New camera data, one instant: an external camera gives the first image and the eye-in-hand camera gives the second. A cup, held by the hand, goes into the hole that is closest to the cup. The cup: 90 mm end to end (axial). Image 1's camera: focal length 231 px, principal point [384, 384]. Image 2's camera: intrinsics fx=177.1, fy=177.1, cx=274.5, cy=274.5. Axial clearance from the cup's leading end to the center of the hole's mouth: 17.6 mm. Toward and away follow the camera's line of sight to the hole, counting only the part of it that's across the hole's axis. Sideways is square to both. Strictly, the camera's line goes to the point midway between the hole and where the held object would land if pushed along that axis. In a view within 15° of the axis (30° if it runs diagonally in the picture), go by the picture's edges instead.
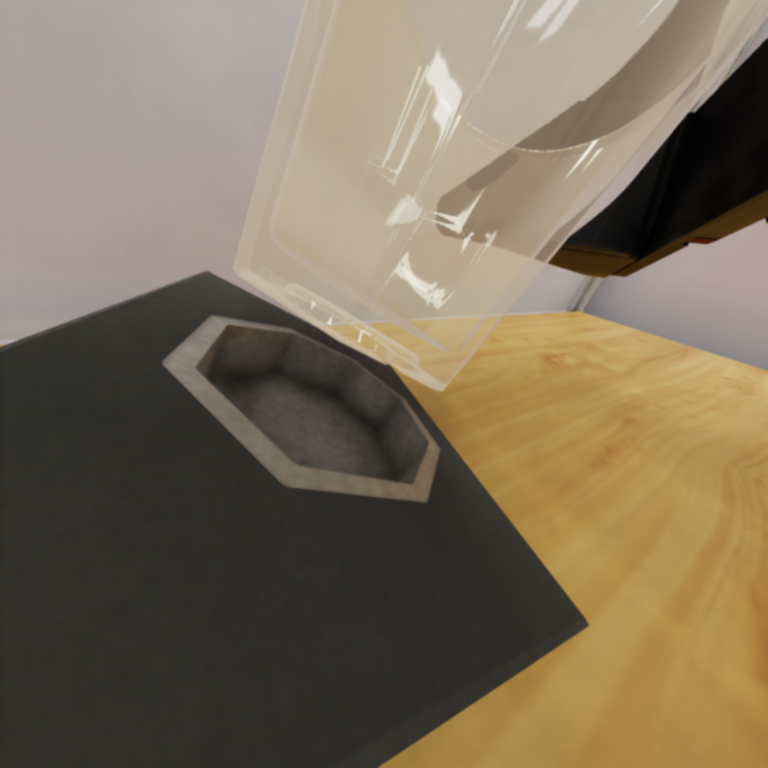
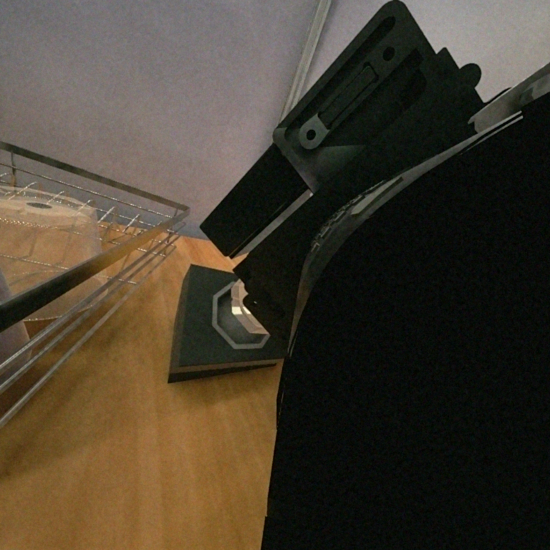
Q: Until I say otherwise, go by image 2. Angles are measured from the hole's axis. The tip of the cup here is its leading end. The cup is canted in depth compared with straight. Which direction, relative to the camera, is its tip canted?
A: Toward the camera
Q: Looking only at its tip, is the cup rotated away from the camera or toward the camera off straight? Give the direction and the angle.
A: Toward the camera, 5°
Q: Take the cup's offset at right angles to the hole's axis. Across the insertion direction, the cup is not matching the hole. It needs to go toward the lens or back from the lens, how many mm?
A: Toward the lens, 5.1 mm.
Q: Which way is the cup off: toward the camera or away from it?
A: Away from the camera, 5.1 mm.
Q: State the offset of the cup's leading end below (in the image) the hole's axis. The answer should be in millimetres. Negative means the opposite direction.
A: -0.2
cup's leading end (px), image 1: [354, 332]
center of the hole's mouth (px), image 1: [337, 388]
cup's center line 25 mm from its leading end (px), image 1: [397, 254]
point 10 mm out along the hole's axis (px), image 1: [353, 363]
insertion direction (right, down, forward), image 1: [-0.55, 0.79, 0.28]
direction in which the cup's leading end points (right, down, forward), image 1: [-0.51, 0.84, 0.20]
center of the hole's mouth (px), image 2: [246, 312]
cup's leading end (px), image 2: [256, 304]
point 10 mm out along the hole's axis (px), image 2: [250, 309]
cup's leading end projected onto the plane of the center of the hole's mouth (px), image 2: [249, 310]
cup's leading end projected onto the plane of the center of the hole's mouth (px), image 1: [326, 379]
